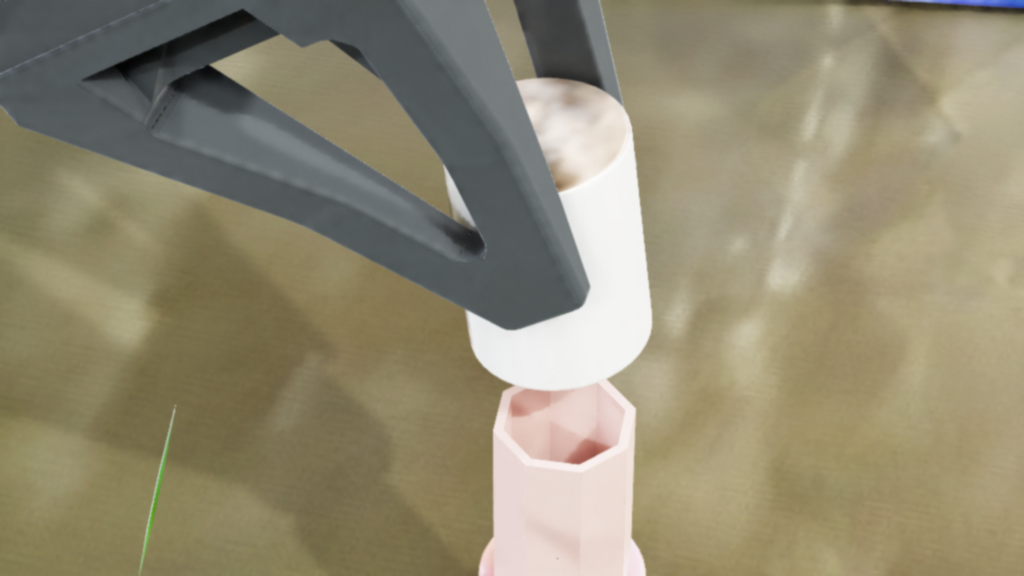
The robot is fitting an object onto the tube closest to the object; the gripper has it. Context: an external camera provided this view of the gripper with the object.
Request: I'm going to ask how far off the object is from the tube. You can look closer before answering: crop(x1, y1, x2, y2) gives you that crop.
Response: crop(370, 260, 680, 570)
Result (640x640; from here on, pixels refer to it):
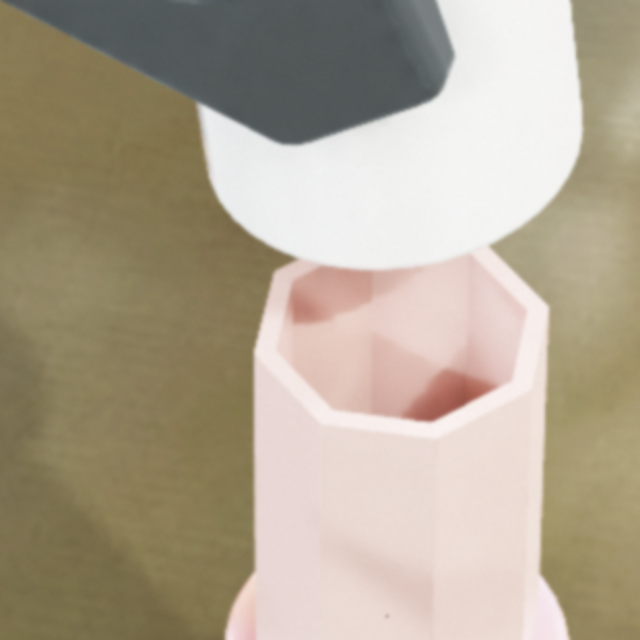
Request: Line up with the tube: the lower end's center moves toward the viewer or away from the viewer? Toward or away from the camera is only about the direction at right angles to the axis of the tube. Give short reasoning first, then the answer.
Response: Lower end at (394, 145), tube at (402, 330)
Gap along the axis ≈ 12.5 mm
Pushed straight on, it lands at (393, 271)
Its miss has a component of 58.8 px away from the viewer
Scale that way ≈ 10.4 px/mm
Offset = 58.8 / 10.4 = 5.7 mm
Answer: toward
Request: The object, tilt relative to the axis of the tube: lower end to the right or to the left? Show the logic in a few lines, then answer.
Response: Lower end at (394, 145)
10 mm back along its center line: (380, 36)
If it were straight, that would be at (396, 40)
The difference has a component of 15.9 px to the left
At about 14.78 px/mm, that's 15.9 / 14.78 = 1.1 mm
Its back end leans asin(1.1 / 10) = 6° that way, so its lower end points to the right
Answer: right
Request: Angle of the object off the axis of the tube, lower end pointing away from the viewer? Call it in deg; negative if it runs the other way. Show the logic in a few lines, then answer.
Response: If it were straight, the object would be seen about 45° from end-on
It's seen about 48° from end-on
Its back end leans 48 - 45 = 3° away from the viewer, so its lower end points toward the viewer
Answer: -3
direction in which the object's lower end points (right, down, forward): [0.11, 0.75, 0.66]
